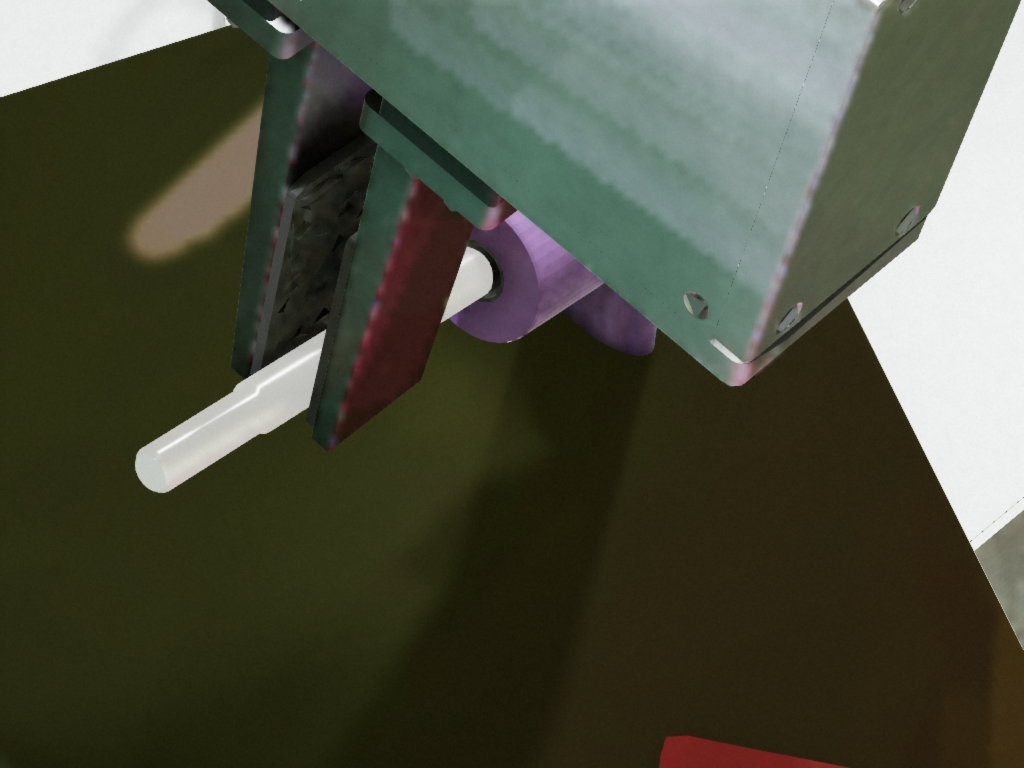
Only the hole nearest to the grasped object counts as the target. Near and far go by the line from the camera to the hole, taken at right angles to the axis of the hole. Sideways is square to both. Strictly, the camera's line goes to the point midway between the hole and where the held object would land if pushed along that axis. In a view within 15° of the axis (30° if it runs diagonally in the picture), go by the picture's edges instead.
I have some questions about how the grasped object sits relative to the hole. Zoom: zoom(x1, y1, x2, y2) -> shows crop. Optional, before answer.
zoom(420, 210, 550, 340)
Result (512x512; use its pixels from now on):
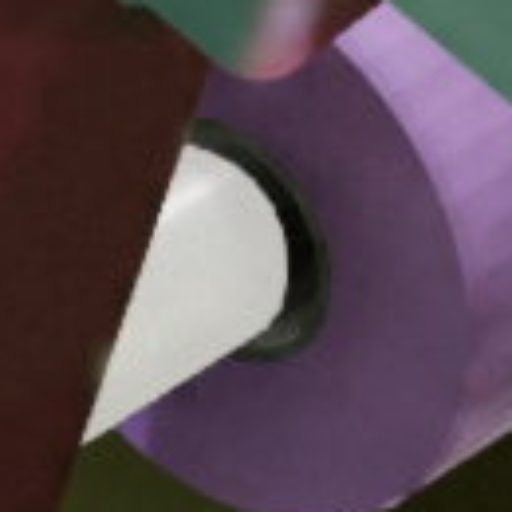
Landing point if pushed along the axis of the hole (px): (241, 217)
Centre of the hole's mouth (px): (225, 240)
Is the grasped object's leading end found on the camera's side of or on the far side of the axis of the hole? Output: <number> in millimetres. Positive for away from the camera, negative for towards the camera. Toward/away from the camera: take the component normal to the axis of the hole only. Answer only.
-1.7
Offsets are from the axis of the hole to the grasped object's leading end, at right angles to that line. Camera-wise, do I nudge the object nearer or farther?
farther
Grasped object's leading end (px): (219, 231)
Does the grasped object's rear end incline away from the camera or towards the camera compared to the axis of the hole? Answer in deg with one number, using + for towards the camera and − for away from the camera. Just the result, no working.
0.0
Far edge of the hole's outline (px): (157, 283)
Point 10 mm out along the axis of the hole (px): (84, 329)
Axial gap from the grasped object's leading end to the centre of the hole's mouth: 1.5 mm
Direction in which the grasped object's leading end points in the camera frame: [0.62, -0.41, 0.67]
